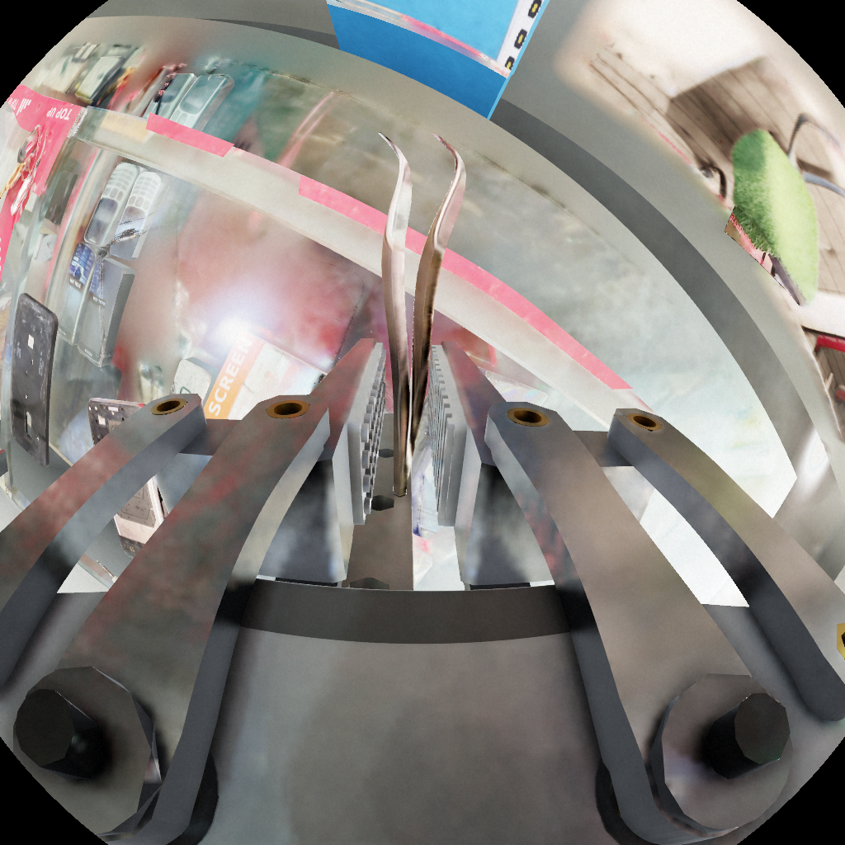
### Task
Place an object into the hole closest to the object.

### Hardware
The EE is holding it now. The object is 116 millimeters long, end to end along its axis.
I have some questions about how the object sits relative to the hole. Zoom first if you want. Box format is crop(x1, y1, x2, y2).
crop(340, 420, 470, 550)
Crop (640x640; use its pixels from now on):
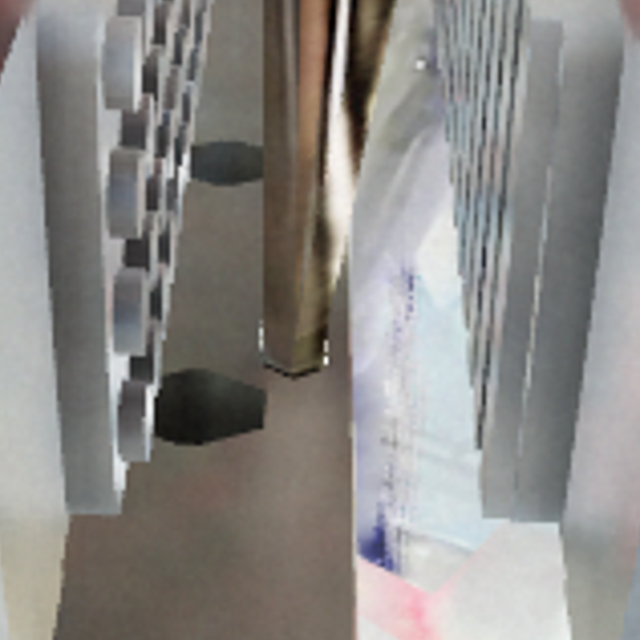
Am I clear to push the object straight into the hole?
Not yet. Swing the object's tail end 10° away from the camera, pivoting on its leading end. Move the object 7.1 mm left and 5.2 mm towards the camera. Then slide it straight in.
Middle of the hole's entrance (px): (192, 406)
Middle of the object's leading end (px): (292, 357)
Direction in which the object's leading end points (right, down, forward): [-0.09, 0.87, 0.49]
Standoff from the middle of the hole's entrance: 1.3 mm
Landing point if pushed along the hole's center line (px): (291, 371)
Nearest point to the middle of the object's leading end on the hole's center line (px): (192, 391)
